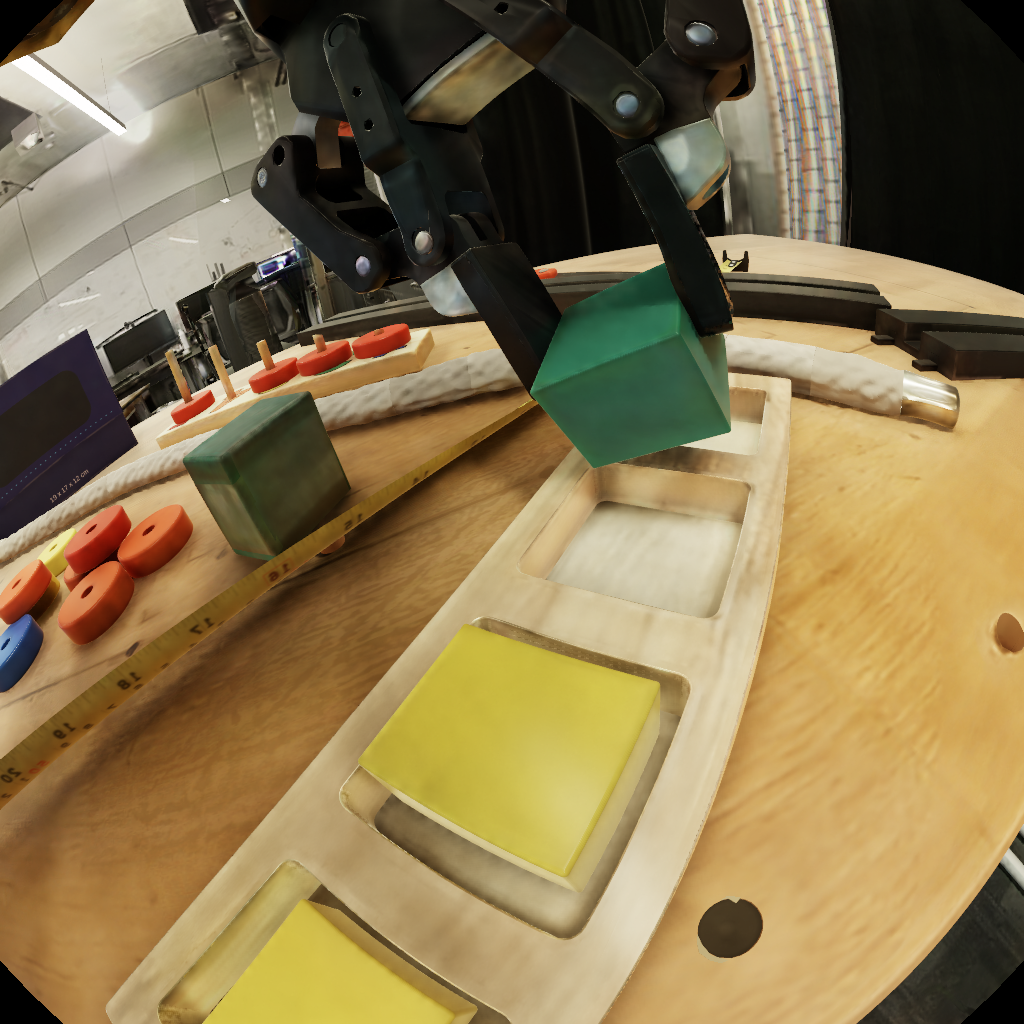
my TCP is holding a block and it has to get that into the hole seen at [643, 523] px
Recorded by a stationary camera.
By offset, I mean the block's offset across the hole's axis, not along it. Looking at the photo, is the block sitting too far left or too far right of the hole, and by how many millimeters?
Too far right, 5.6 mm
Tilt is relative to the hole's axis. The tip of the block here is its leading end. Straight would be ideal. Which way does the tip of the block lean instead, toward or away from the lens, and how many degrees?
Away from the lens, 12°
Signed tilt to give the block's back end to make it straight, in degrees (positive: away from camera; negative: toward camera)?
+12°
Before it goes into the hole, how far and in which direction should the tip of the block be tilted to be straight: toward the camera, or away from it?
12° toward the camera
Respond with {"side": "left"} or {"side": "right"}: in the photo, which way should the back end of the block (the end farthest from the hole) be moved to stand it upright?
{"side": "right"}
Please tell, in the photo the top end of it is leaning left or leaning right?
left
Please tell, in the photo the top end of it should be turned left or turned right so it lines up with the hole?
right
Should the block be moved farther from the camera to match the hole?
No
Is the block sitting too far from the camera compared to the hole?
Yes
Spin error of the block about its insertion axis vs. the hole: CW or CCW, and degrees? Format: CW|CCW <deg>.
CCW 7
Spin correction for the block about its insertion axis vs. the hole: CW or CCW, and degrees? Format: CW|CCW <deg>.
CW 7
